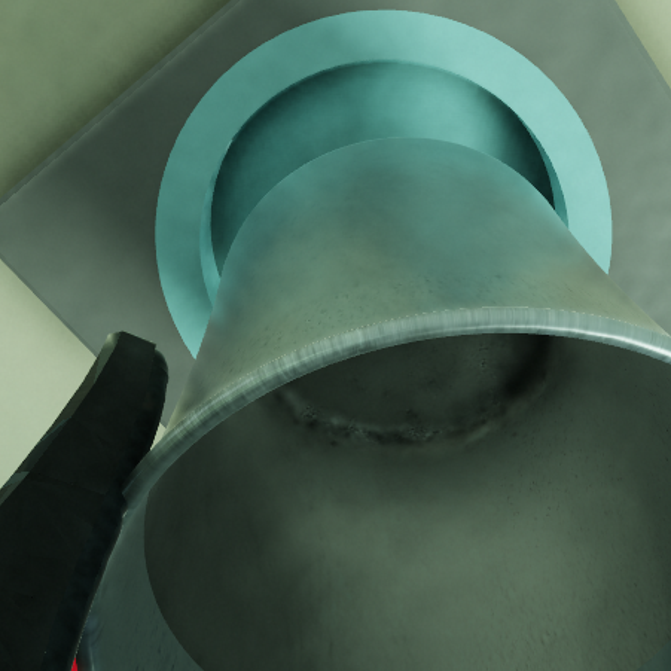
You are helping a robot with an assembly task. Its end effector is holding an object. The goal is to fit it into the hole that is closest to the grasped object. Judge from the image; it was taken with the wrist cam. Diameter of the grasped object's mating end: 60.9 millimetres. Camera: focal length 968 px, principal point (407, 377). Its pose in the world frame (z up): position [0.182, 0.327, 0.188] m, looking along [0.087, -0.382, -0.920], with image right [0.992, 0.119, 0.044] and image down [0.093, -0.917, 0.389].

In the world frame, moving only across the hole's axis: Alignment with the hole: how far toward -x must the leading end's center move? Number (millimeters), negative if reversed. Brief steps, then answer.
Move to the right ≈ -1.4 mm, along [0.98, 0.21, 0.00]
Move away from the viewer ≈ -5.6 mm, along [0.21, -0.98, 0.00]
x: -1.4 × 0.98 + -5.6 × 0.21 = -2.5 mm
Answer: 2.5
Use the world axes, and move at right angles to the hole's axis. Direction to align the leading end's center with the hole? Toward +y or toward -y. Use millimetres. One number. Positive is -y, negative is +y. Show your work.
Move to the right ≈ -1.4 mm, along [0.98, 0.21, 0.00]
Move away from the viewer ≈ -5.6 mm, along [0.21, -0.98, 0.00]
y: -1.4 × 0.21 + -5.6 × -0.98 = 5.2 mm
Answer: -5.2
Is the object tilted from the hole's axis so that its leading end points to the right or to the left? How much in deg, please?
2 deg left
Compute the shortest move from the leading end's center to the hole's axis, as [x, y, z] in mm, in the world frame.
[-2.6, 5.2, 0.0]
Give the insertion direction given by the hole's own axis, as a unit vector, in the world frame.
[0.00, 0.00, -1.00]
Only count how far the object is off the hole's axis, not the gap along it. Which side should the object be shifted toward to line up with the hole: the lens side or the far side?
the lens side
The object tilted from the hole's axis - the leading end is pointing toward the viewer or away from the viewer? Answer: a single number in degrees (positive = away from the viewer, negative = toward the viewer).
-9
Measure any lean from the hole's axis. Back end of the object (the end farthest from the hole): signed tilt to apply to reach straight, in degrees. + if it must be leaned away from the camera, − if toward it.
-9°
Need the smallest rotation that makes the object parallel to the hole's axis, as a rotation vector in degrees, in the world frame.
[-8, -4, 0]
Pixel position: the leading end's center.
(399, 303)
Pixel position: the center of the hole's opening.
(385, 253)
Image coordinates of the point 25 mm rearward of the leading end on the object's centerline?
(414, 379)
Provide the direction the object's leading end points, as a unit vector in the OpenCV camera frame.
[-0.10, -0.52, 0.85]
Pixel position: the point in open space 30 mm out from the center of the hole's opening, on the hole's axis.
(390, 307)
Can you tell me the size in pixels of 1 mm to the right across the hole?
5.6
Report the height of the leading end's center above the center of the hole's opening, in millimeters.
11.8
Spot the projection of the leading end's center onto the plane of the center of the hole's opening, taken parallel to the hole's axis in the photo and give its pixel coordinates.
(396, 282)
